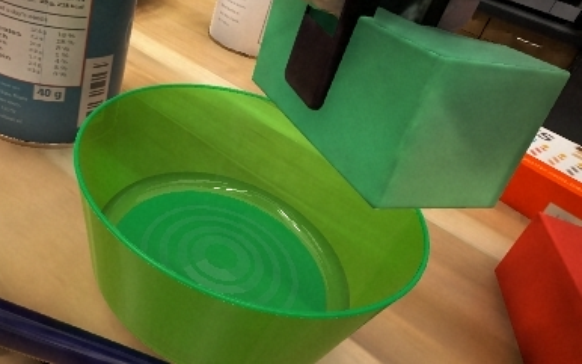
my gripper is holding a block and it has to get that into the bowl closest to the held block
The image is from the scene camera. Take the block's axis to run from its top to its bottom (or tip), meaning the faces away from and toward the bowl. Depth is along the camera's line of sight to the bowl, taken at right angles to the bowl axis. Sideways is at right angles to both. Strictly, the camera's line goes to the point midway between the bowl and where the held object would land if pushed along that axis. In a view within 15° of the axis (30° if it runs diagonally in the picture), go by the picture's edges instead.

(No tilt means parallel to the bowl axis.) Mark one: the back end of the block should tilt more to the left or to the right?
right

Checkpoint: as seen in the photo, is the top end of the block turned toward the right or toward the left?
left

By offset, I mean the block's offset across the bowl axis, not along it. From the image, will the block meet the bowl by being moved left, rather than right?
Yes

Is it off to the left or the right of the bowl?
right

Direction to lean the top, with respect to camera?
Toward the camera.

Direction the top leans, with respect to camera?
Away from the camera.

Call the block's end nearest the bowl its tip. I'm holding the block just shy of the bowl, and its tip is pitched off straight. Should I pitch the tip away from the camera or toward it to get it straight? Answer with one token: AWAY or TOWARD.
AWAY
